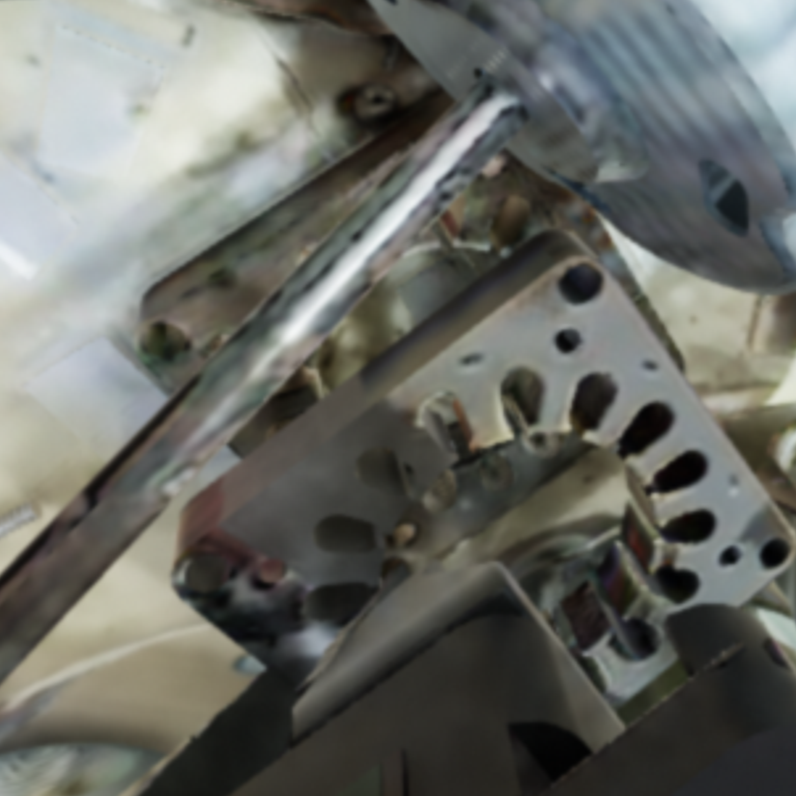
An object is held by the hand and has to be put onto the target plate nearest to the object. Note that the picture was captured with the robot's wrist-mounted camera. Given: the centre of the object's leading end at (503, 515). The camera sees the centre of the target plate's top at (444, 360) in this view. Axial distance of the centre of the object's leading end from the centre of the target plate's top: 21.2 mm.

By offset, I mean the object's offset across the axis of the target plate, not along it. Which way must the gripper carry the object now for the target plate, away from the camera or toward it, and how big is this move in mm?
Toward the camera, 19.2 mm.

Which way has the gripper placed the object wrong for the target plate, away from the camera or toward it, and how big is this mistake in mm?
Away from the camera, 19.2 mm.

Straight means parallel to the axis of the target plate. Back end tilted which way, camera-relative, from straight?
Toward the camera.

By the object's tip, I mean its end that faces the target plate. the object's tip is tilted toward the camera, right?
no

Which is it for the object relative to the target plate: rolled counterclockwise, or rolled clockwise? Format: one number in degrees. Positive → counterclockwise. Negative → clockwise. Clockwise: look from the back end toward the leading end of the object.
2.8

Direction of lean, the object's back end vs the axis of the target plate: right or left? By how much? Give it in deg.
Left, 0.2°

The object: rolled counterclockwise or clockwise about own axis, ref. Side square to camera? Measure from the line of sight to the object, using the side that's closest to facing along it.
Counterclockwise

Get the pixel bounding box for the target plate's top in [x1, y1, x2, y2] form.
[113, 71, 698, 603]

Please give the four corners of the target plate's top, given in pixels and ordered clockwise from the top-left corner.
(113, 336), (514, 71), (698, 379), (384, 603)

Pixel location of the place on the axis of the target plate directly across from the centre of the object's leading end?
(472, 426)

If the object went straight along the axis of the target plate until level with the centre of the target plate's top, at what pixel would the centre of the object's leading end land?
(473, 443)

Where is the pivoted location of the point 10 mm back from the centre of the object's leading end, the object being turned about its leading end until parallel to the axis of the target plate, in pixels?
(520, 556)
